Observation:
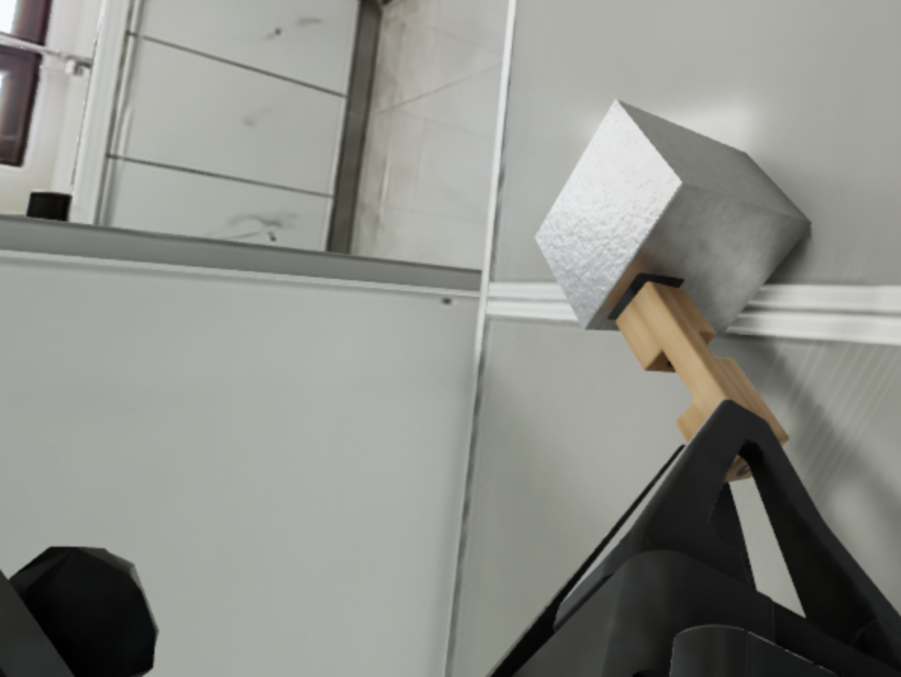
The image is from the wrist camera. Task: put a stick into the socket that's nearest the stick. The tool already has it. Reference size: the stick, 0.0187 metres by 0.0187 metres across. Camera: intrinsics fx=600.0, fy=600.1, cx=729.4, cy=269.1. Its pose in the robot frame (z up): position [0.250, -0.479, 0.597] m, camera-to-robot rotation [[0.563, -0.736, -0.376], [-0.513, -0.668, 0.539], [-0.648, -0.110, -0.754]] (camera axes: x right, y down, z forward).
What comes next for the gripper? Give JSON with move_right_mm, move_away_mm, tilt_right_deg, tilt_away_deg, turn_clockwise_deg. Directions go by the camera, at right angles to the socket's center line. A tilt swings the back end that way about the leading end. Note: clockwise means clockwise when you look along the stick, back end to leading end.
{"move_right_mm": 0.0, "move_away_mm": -0.5, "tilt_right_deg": -1, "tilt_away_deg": 0, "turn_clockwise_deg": -6}
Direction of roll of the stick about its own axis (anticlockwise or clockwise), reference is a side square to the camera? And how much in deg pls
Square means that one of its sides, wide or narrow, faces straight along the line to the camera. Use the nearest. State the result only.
30.1 degrees anticlockwise
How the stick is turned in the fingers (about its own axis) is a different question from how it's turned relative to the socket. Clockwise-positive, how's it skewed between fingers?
+5.6°
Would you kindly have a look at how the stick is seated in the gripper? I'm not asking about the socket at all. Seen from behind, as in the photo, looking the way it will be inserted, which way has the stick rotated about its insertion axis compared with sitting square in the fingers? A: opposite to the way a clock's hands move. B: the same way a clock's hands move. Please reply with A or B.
B
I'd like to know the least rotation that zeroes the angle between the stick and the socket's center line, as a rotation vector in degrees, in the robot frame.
[-1, 0, 0]
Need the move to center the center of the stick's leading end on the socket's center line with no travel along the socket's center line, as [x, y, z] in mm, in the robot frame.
[0.3, 0.0, 0.4]
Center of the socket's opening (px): [646, 298]
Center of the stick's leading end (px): [650, 304]
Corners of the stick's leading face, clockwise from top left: [646, 279], [685, 288], [653, 327], [613, 321]
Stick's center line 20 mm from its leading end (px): [679, 349]
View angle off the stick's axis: 55.9 degrees
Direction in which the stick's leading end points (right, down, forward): [-0.52, -0.66, 0.53]
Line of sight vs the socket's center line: 55.1 degrees
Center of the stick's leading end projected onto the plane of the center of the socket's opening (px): [647, 299]
